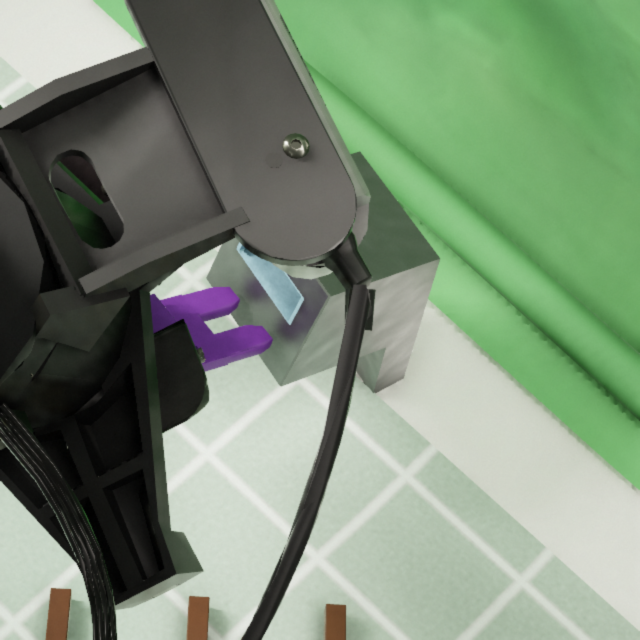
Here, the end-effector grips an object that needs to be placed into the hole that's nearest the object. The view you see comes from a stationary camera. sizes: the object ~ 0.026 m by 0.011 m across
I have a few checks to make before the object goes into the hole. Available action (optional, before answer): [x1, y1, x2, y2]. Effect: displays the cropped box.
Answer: [100, 160, 430, 490]
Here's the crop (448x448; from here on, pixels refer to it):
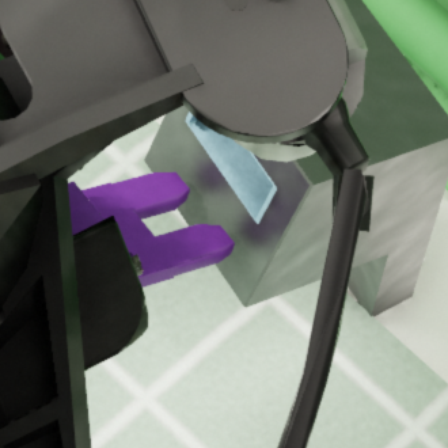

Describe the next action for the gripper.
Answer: Tilt the object's rear end 2.5° down in the image and 3.0° away from the camera, pivoting on its leading end. Twist it 8.1° clockwise, as seen from its rear end. Move the object 0.98 cm up in the image and 1.35 cm towards the camera. Then slide it straight in.

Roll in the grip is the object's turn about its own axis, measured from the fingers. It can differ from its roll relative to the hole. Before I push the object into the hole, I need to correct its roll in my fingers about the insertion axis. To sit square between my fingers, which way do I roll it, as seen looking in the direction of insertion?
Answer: Clockwise

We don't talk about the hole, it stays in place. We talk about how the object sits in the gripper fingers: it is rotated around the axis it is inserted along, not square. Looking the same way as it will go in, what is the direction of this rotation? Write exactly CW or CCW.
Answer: CCW

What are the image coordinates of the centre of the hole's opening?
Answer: x=230, y=153

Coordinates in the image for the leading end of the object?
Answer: x=204, y=211

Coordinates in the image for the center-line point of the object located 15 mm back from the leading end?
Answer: x=147, y=228

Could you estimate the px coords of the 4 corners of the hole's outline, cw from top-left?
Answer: x=205, y=88, x=273, y=185, x=255, y=219, x=188, y=123

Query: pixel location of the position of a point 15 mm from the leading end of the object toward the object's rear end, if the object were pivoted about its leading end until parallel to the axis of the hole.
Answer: x=146, y=231

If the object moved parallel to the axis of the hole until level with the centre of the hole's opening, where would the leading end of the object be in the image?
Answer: x=212, y=209
